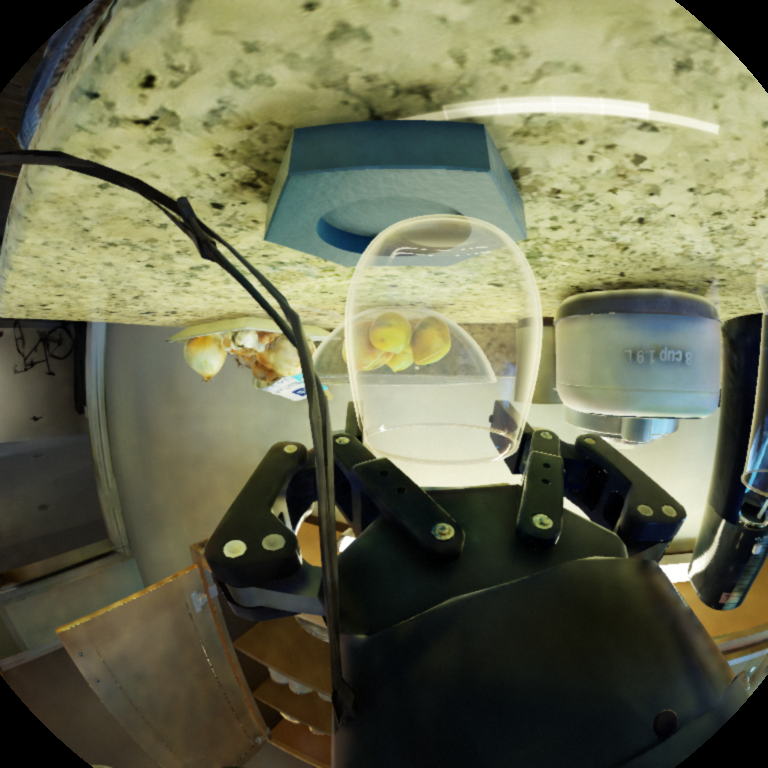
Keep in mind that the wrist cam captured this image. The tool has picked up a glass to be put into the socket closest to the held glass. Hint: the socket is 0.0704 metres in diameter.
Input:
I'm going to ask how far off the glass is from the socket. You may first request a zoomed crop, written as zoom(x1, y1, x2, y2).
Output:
zoom(240, 110, 650, 520)
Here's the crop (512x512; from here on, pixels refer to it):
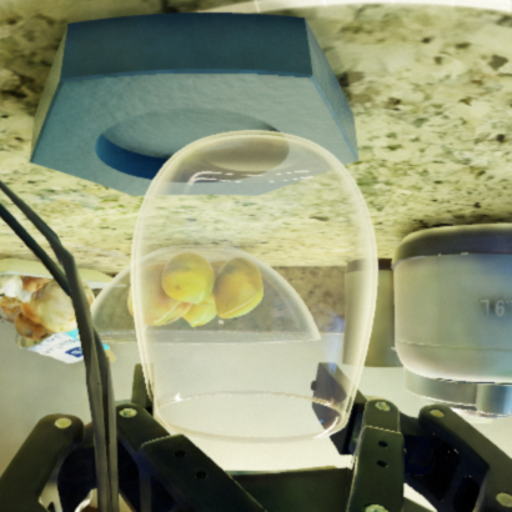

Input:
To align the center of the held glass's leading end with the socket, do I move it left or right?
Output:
left

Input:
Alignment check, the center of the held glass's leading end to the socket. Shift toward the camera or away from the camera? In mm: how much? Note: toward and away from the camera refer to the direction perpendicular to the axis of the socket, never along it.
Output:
away, 4.7 mm

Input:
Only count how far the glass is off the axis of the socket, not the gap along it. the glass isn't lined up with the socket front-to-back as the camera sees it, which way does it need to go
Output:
back, away from the camera

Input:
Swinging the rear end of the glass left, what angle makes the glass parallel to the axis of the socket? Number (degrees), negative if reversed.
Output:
-0.4

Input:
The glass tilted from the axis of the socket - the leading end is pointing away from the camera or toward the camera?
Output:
toward

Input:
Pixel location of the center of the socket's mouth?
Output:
(192, 153)

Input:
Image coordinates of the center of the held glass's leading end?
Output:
(253, 155)

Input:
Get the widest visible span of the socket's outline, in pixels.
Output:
194 px

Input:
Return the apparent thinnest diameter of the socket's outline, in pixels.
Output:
75 px

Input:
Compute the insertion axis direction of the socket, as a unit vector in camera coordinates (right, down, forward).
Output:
[0.01, -1.00, -0.06]

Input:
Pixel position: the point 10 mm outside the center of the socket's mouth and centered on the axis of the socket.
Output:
(192, 178)

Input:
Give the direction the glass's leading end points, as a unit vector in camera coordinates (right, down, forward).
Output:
[0.01, -1.00, -0.09]

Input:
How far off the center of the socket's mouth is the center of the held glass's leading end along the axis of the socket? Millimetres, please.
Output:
2.8 mm

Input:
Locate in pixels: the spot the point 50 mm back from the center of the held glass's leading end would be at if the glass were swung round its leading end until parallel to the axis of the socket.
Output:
(255, 295)

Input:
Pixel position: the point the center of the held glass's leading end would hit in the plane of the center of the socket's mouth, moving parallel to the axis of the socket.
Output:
(253, 147)
